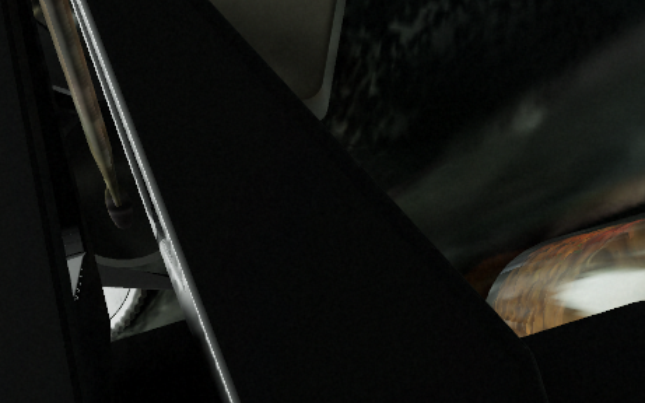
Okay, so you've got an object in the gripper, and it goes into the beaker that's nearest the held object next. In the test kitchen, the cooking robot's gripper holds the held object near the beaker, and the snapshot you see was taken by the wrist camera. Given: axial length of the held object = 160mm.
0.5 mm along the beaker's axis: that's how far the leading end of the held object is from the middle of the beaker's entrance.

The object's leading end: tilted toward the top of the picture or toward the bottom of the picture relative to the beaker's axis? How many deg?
Down, 20°
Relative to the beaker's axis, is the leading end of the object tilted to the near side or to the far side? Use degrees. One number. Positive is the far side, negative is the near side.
+1
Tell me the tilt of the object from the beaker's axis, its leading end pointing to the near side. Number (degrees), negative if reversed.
-1
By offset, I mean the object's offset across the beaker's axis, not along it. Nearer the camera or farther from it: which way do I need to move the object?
Farther from it.
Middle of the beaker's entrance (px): (123,179)
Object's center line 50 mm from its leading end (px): (96,134)
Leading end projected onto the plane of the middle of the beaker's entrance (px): (127,229)
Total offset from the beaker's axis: 13.3 mm
